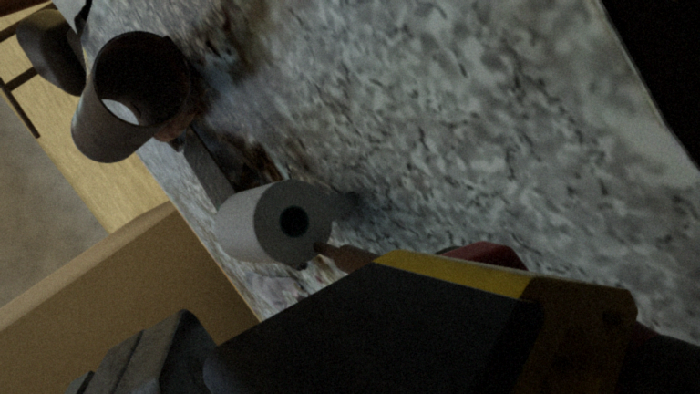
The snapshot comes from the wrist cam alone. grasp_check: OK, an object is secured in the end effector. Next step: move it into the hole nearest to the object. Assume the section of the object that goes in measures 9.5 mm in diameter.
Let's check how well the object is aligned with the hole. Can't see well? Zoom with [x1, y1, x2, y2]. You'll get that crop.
[250, 170, 370, 290]
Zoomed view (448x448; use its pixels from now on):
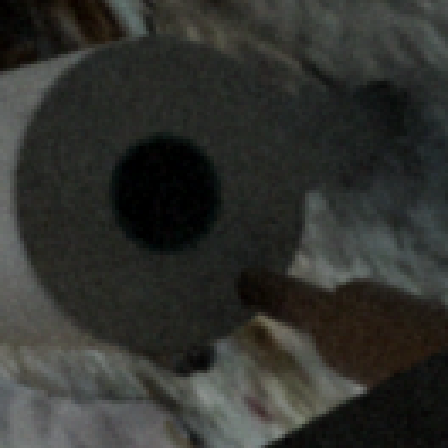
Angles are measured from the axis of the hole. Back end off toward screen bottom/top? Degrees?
Toward screen bottom, 9°
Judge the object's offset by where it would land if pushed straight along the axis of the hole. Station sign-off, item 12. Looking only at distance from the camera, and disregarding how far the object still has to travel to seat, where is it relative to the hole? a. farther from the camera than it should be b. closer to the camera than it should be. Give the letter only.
a
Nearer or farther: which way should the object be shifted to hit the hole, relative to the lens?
Nearer
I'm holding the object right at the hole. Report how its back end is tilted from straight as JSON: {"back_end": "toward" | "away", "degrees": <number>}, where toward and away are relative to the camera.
{"back_end": "toward", "degrees": 3}
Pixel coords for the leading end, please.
(234,278)
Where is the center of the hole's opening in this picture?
(166,193)
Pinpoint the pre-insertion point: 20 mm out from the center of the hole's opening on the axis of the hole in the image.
(246,185)
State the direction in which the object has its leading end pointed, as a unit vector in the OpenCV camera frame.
[-0.43, -0.07, 0.90]
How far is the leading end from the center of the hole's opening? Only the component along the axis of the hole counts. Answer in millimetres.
0.7 mm
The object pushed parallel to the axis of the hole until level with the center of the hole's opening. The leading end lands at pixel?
(231,278)
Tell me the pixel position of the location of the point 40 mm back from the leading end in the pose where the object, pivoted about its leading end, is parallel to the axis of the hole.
(419,276)
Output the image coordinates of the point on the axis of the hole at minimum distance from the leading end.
(168,193)
